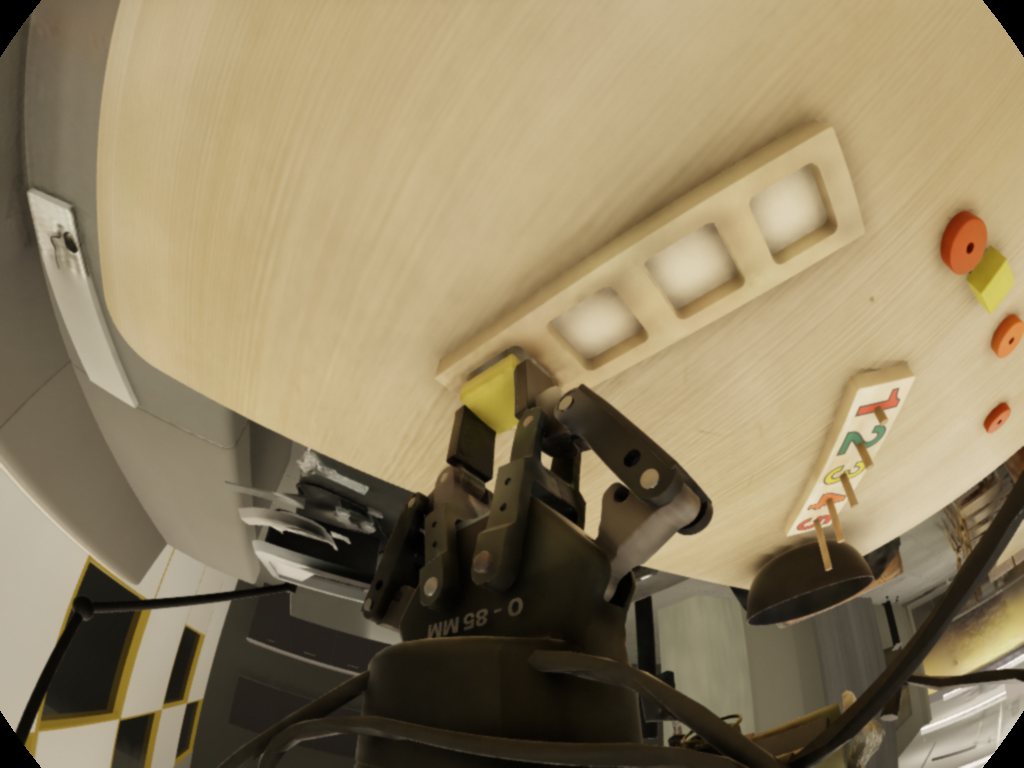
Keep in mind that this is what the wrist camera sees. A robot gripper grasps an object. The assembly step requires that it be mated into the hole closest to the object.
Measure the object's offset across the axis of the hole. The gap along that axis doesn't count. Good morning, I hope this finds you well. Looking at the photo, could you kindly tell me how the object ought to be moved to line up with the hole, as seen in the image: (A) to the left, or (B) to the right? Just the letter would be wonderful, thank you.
B
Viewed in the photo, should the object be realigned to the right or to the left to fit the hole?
Right
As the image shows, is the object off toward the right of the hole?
No
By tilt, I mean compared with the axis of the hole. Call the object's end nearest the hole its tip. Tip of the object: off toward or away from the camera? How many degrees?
Away, 8°
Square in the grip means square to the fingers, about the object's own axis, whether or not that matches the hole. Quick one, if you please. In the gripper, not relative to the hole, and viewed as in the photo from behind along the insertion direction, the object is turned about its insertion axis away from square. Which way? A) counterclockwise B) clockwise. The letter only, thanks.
B
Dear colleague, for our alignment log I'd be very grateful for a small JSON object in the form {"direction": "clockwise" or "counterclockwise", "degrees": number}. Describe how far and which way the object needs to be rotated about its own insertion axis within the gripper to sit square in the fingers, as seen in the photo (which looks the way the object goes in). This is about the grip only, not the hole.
{"direction": "counterclockwise", "degrees": 6}
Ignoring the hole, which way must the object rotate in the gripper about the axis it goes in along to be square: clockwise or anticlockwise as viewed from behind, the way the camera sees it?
anticlockwise
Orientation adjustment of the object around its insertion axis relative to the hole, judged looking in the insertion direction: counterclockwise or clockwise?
counterclockwise
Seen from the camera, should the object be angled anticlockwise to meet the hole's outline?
Yes
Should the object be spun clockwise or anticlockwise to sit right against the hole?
anticlockwise
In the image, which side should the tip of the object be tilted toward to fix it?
Right
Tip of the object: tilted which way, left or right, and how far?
2° to the left
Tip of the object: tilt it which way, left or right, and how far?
2° to the right
